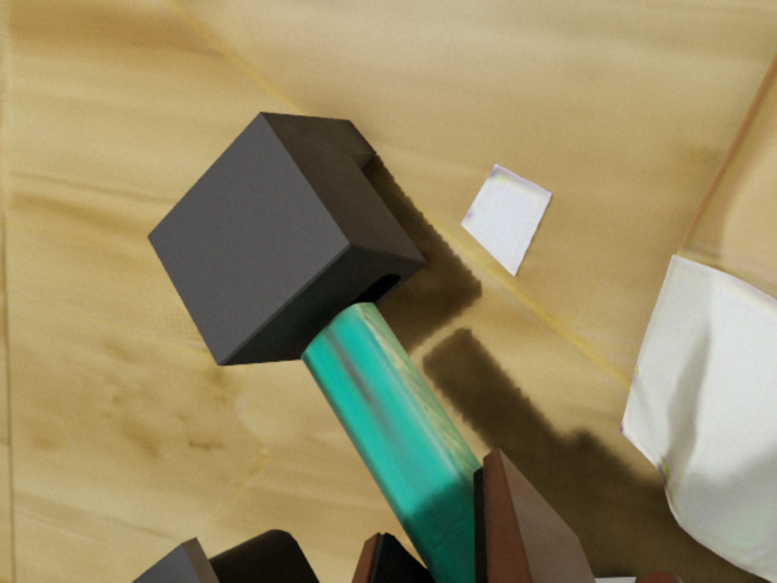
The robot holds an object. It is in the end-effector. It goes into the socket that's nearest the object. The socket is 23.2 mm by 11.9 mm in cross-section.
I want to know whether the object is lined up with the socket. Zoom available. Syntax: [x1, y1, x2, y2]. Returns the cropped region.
[150, 153, 580, 583]
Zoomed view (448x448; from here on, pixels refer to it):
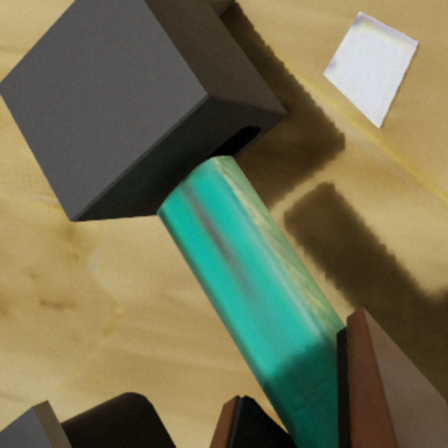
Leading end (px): [190, 179]
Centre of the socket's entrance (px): [222, 155]
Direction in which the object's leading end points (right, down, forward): [-0.53, -0.78, 0.34]
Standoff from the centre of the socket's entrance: 3.2 mm
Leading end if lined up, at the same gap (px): [229, 165]
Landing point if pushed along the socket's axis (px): [183, 169]
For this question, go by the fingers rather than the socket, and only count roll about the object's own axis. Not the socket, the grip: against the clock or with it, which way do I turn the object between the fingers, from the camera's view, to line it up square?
with
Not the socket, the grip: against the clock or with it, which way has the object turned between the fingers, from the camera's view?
against
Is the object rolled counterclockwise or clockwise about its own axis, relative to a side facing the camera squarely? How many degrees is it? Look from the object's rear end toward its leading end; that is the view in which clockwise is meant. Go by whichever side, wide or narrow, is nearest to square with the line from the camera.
33.1 degrees counterclockwise
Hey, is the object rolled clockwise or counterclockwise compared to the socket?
Counterclockwise
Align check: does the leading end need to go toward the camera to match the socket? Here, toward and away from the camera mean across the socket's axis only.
No
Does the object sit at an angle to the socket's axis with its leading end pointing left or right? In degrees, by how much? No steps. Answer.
0.0 degrees
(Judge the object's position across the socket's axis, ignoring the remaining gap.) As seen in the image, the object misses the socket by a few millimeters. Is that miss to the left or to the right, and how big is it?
To the left, 9.8 mm
